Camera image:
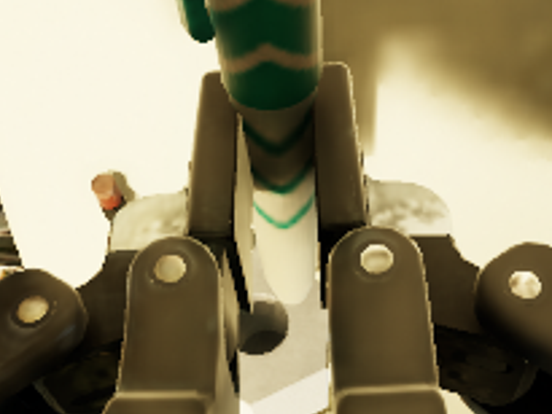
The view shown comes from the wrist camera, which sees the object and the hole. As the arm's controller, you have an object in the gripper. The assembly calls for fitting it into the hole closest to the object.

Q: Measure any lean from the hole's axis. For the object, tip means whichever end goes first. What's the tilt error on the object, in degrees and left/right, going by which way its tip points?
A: 2° left
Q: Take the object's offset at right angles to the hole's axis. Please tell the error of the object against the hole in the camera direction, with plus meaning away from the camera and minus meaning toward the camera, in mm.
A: +1.4 mm
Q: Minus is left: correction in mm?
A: -11.1 mm
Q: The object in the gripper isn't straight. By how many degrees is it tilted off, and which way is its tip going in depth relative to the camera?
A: 6°, tip toward the camera
